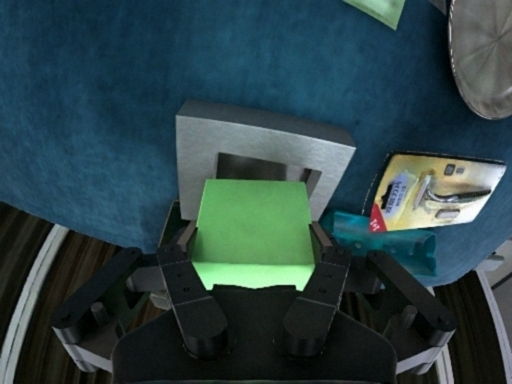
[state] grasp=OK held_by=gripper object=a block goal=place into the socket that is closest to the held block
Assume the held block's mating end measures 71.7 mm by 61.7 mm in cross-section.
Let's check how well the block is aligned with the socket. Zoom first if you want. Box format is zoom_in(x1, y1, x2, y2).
zoom_in(170, 90, 390, 310)
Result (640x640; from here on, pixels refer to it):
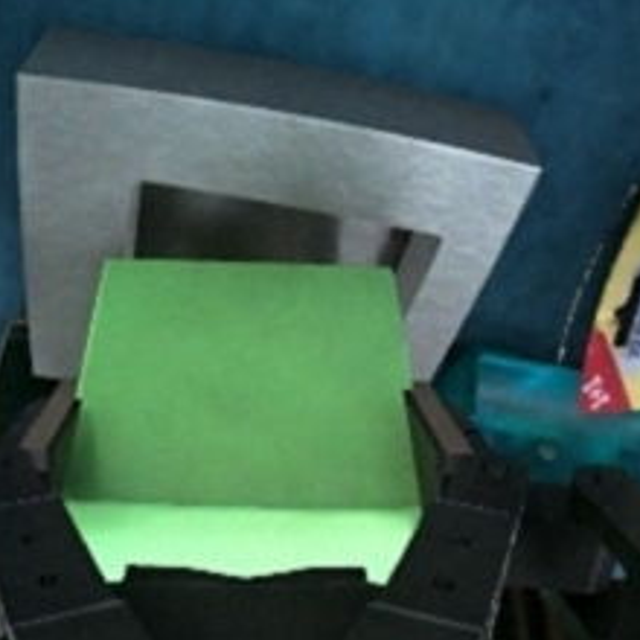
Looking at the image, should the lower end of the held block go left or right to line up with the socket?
Right
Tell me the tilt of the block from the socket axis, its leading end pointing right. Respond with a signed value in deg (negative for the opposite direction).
0
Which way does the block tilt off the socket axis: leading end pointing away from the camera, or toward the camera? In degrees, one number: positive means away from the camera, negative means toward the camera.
-2
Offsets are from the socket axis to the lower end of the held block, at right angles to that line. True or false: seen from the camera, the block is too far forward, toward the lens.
False
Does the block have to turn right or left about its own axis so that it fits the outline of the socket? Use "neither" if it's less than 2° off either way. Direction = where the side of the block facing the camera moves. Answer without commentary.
Right
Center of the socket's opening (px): (265, 305)
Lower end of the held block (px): (246, 340)
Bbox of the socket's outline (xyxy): [117, 178, 445, 398]
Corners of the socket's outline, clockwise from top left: (129, 178), (445, 233), (367, 398), (117, 362)
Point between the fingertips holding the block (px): (245, 421)
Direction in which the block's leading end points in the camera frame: [0.04, -0.72, 0.70]
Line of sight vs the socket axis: 45°
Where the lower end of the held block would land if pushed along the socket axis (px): (246, 331)
